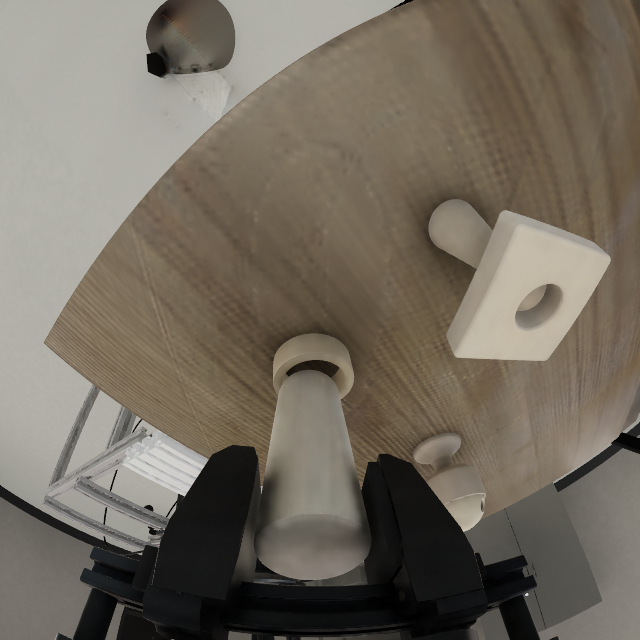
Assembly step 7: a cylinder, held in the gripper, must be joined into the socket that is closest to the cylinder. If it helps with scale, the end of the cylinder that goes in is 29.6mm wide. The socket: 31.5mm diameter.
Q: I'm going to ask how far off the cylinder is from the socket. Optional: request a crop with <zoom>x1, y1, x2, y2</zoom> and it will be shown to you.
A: <zoom>110, 250, 500, 640</zoom>
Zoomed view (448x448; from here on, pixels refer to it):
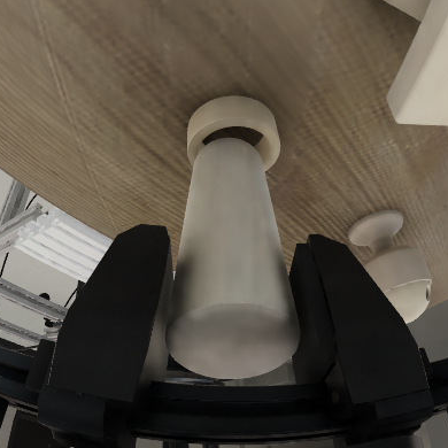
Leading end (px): (228, 169)
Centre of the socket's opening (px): (234, 154)
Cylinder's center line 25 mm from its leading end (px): (230, 199)
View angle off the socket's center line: 47°
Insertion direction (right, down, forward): [-0.09, -0.58, 0.81]
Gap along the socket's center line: 8.6 mm
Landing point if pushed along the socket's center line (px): (227, 154)
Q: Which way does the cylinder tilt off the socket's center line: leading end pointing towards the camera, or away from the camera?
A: Away
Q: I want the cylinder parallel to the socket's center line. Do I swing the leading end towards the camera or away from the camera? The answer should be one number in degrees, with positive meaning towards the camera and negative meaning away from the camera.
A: 24
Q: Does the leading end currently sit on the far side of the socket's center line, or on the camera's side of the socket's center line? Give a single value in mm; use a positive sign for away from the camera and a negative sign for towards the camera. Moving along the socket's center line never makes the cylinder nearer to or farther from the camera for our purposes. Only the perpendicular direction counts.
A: 0.0
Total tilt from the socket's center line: 24°
